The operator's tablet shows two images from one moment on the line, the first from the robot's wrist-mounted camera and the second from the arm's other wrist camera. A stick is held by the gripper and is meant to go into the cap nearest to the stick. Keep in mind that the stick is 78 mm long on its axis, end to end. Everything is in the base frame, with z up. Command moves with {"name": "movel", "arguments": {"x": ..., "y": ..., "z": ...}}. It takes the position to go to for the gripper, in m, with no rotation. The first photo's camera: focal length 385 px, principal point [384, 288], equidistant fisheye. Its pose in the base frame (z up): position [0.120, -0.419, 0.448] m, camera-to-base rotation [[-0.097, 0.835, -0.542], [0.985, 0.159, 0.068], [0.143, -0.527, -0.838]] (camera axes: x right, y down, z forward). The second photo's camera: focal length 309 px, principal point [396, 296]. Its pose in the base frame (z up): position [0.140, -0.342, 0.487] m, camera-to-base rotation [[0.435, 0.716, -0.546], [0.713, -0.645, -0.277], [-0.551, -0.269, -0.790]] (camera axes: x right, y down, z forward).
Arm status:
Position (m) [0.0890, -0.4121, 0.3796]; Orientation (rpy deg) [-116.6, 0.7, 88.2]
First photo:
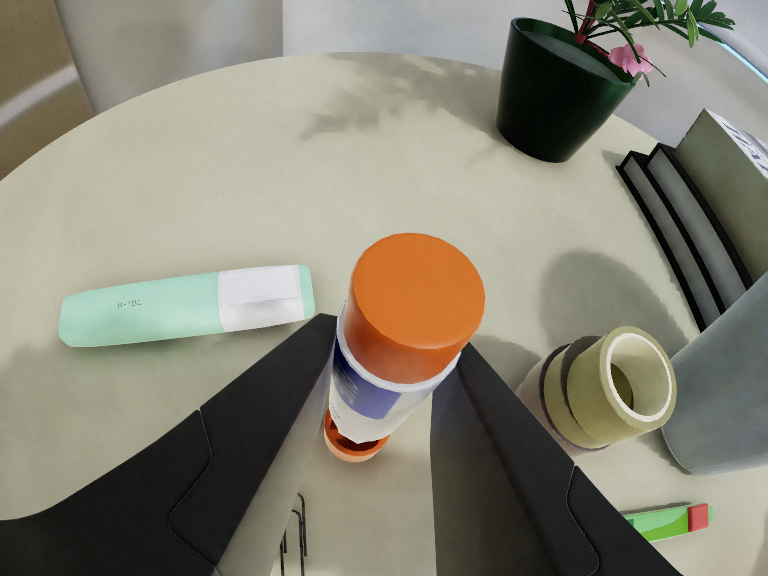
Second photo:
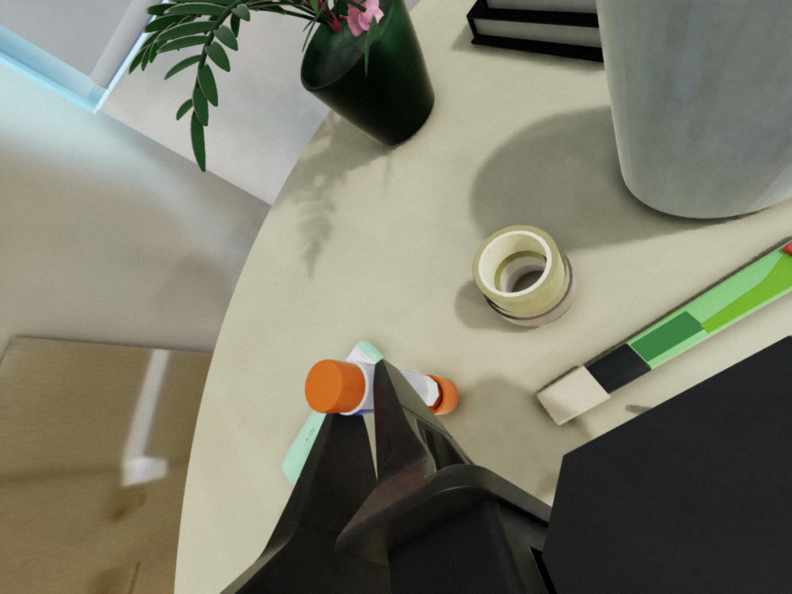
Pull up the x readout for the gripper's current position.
0.0890

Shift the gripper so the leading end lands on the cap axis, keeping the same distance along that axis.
{"name": "movel", "arguments": {"x": 0.0905, "y": -0.4125, "z": 0.3796}}
